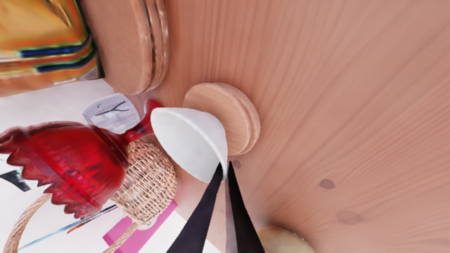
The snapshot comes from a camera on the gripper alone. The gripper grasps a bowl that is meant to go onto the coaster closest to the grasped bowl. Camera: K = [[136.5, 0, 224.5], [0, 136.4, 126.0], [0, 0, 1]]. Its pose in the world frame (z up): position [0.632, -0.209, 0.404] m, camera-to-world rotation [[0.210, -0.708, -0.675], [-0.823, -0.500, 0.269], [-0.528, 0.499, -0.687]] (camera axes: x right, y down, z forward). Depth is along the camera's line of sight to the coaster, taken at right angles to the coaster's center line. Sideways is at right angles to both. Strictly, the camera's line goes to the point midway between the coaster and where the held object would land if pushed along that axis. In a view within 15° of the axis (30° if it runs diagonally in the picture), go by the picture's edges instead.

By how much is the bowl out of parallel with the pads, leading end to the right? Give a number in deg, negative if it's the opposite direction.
27
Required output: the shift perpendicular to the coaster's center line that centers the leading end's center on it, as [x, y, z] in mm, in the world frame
[2.2, 0.6, 0.0]
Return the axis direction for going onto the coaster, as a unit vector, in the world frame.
[0.00, 0.00, -1.00]
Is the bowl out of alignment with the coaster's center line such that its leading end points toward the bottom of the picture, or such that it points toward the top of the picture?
up
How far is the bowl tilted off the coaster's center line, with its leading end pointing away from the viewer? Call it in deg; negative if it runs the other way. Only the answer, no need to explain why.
-4
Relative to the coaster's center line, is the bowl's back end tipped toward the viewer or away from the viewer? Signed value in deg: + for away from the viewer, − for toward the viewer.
4
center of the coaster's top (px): [211, 124]
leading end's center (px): [209, 127]
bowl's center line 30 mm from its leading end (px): [191, 145]
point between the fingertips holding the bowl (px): [225, 161]
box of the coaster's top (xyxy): [182, 84, 248, 155]
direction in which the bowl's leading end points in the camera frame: [0.53, -0.56, 0.64]
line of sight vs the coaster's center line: 50 degrees
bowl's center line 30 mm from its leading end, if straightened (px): [190, 143]
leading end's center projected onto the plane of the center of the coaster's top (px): [211, 126]
